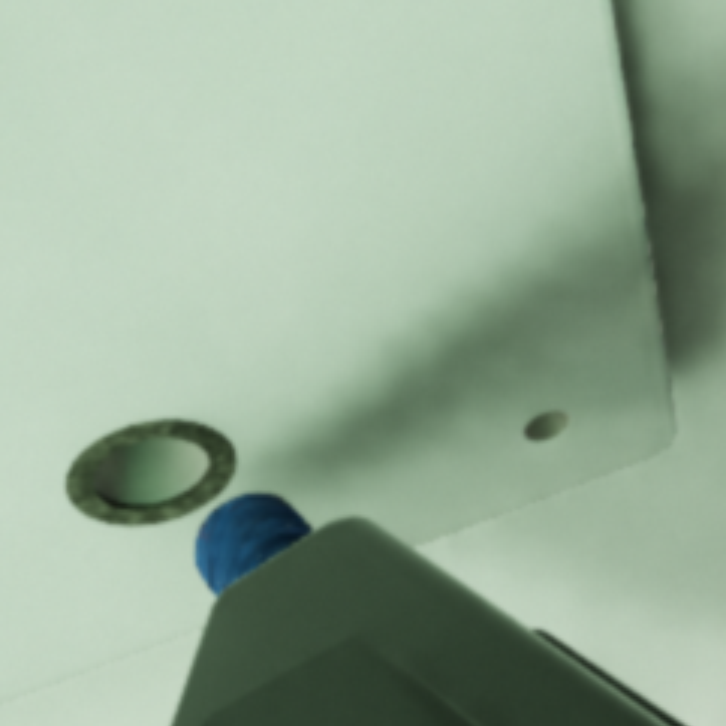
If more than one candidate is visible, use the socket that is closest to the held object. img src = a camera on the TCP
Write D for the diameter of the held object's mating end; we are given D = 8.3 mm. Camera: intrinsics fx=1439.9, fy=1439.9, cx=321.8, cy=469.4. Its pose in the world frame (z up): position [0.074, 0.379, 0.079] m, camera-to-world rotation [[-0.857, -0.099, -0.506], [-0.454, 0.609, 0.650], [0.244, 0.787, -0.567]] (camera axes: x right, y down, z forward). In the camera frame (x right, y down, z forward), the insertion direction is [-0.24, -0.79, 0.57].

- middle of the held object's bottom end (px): (247, 543)
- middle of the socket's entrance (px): (152, 475)
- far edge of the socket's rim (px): (161, 508)
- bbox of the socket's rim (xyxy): [92, 437, 210, 510]
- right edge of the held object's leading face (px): (300, 525)
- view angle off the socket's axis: 53.9°
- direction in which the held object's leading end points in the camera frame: [-0.34, -0.31, 0.89]
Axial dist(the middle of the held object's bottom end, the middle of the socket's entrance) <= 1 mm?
no
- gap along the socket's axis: 7.7 mm
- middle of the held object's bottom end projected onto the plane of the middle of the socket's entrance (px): (225, 459)
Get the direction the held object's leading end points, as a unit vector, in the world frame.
[-0.12, 0.54, -0.83]
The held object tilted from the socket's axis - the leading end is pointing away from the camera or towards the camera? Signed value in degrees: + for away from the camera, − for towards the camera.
32.4
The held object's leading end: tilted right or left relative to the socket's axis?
left
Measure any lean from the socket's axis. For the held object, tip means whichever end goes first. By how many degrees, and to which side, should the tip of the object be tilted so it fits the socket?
10.4° to the right
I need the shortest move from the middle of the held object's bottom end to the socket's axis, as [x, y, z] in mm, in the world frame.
[4.8, 2.8, 0.0]
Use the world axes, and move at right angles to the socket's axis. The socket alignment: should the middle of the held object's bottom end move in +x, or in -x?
+x
